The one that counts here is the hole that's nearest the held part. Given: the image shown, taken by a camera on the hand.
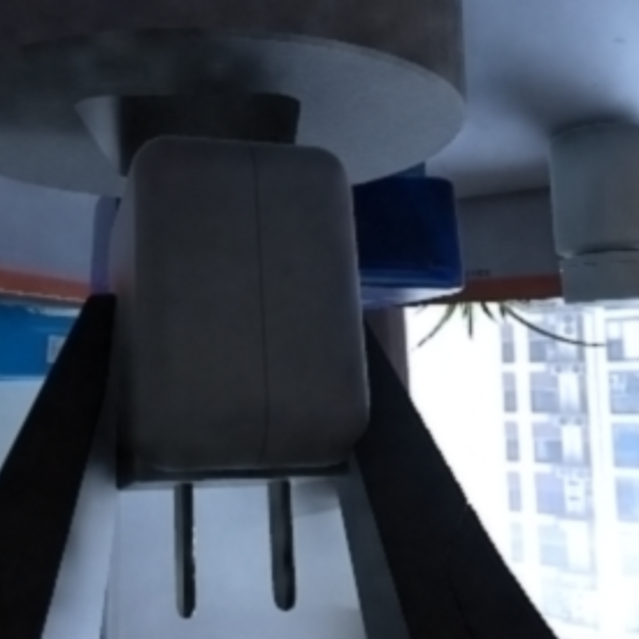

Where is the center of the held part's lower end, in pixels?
(215, 185)
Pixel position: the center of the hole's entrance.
(197, 143)
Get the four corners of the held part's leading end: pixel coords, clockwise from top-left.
(144, 123), (340, 138), (266, 229), (115, 222)
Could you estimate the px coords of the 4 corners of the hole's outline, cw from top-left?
(67, 96), (302, 92), (289, 176), (121, 179)
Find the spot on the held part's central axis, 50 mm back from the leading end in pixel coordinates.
(228, 540)
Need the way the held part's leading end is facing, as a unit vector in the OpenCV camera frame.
[-0.04, -0.96, 0.28]
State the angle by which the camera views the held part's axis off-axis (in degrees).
67°
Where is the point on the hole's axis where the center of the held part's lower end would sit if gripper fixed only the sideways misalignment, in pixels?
(197, 196)
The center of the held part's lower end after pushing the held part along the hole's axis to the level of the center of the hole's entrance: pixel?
(214, 129)
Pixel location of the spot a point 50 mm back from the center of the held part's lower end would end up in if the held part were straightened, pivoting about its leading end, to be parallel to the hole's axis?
(219, 535)
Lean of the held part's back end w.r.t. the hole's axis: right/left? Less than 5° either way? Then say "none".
none
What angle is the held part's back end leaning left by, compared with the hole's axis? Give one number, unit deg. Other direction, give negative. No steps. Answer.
-1
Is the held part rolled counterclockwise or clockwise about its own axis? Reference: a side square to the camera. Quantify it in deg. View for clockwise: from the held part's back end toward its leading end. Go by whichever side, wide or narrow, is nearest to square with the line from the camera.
clockwise, 13°
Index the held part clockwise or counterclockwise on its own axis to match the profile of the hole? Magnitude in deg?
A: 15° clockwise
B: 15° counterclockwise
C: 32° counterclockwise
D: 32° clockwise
B
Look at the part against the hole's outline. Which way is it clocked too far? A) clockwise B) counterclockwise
A
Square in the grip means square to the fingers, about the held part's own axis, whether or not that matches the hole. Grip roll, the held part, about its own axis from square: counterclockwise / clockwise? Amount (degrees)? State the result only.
clockwise, 15°
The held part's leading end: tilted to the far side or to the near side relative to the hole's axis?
far side
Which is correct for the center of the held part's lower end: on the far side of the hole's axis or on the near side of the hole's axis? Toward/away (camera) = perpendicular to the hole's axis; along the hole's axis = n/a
near side
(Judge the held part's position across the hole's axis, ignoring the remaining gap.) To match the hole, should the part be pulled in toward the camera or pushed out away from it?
Pushed out
